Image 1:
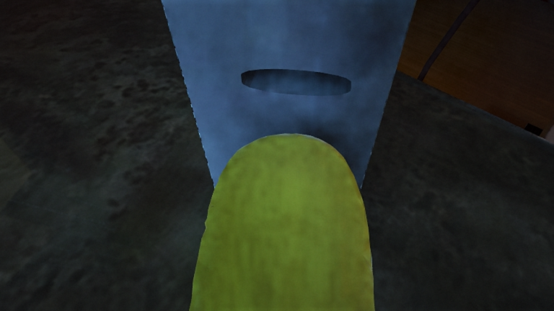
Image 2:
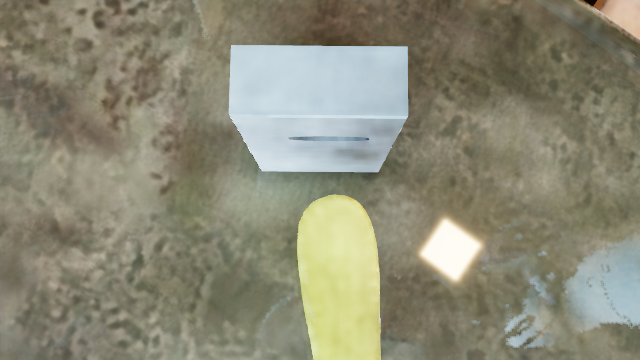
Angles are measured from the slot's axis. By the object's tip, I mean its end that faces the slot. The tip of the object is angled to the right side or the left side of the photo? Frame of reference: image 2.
It is angled to the left side.

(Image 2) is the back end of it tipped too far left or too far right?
right

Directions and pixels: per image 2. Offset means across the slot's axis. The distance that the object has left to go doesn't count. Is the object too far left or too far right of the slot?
right

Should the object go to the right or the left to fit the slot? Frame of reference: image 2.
It should go to the left.

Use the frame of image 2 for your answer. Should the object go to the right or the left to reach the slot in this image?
The left
